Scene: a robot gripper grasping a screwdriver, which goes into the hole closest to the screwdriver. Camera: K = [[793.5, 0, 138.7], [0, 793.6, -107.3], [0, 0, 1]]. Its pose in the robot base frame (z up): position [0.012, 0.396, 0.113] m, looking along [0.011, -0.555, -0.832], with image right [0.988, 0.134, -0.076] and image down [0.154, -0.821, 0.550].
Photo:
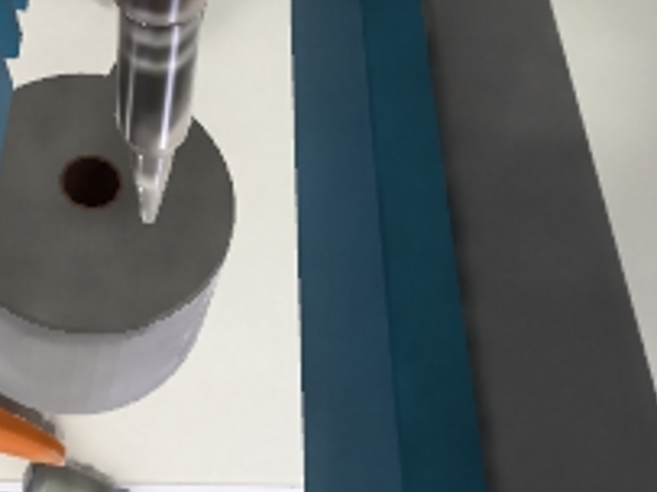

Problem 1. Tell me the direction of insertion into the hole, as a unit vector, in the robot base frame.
[0.00, -1.00, 0.00]
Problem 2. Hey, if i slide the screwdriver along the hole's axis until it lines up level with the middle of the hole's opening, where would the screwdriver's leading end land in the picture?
(142, 244)
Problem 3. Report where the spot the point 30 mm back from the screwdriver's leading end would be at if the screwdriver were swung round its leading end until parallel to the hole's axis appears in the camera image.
(191, 34)
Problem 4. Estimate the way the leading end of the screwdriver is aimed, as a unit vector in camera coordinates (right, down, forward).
[-0.02, 0.82, 0.56]
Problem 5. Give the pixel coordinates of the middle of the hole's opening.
(91, 181)
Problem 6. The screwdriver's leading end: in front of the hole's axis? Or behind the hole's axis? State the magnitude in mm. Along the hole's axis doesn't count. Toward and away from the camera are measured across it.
In front, 7 mm
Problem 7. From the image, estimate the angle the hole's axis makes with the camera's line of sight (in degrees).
36 deg
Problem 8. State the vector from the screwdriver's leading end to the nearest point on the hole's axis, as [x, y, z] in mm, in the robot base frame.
[-7.2, 0.0, -7.7]
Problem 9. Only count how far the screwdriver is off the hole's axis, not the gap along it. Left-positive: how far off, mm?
-8 mm
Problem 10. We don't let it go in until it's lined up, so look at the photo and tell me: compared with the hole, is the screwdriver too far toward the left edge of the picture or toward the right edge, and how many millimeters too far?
Toward the right edge, 8 mm
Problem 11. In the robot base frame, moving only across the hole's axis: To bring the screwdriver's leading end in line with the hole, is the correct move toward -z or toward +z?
-z
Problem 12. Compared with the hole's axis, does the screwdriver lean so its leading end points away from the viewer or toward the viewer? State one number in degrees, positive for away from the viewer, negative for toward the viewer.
1
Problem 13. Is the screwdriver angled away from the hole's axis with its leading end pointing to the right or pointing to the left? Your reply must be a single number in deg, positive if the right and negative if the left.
6
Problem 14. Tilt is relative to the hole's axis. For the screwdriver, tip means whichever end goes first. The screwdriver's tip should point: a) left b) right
a
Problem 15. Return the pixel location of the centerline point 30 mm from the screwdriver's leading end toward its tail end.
(158, 33)
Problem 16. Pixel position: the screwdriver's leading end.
(148, 217)
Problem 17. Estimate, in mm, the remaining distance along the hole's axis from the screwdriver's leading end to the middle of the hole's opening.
6 mm
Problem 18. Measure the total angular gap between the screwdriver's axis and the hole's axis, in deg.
6 deg
